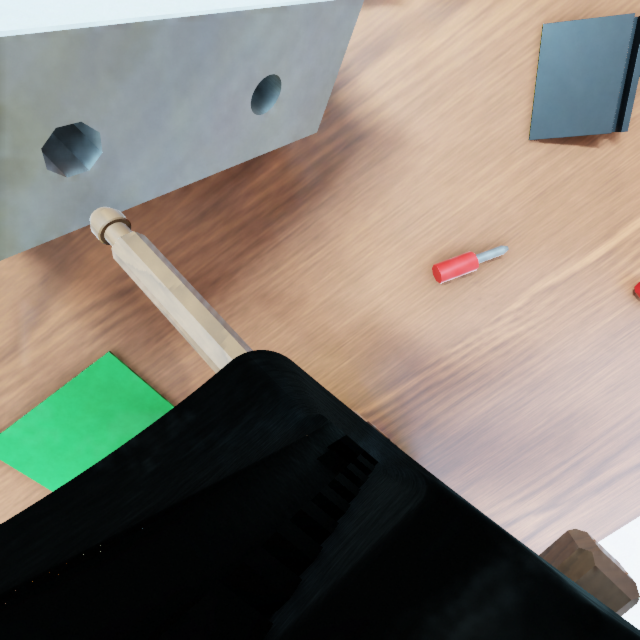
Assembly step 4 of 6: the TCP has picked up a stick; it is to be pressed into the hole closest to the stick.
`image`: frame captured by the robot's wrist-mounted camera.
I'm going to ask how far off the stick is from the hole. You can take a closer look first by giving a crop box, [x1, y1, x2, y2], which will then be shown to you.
[0, 80, 220, 300]
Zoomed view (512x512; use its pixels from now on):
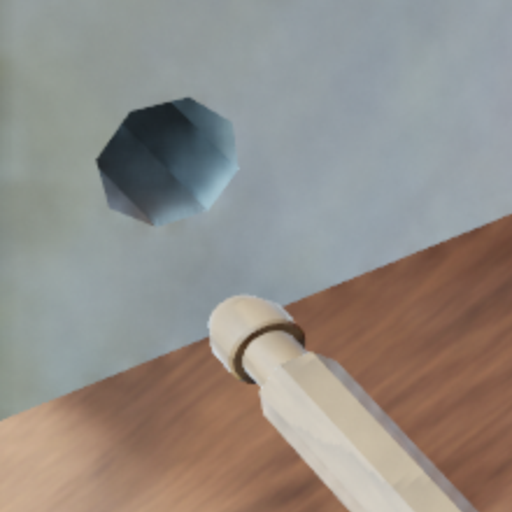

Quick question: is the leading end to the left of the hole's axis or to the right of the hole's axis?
Left

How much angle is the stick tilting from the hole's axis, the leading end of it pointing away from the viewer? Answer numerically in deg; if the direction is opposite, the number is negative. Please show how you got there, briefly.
Leading end at (236, 317)
20 mm back along its center line: (352, 444)
If it were straight, that would be at (364, 448)
The difference has a component of 10.5 px toward the viewer
At about 5.28 px/mm, that's 10.5 / 5.28 = 2.0 mm
Its tail end leans asin(2.0 / 20) = 6° that way, so its leading end points away from the viewer
Final answer: 6

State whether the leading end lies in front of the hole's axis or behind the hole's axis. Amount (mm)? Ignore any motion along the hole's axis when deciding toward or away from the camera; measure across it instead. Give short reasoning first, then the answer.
Leading end at (236, 317), hole at (172, 164)
Gap along the axis ≈ 15.8 mm
Pushed straight in, it lands at (140, 219)
Its miss has a component of 24.0 px away from the viewer
Scale that way ≈ 8.2 px/mm
Offset = 24.0 / 8.2 = 2.9 mm
Final answer: 2.9 mm behind

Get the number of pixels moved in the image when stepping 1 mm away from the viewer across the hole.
8.4

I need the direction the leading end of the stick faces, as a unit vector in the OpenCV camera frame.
[-0.69, -0.68, 0.25]
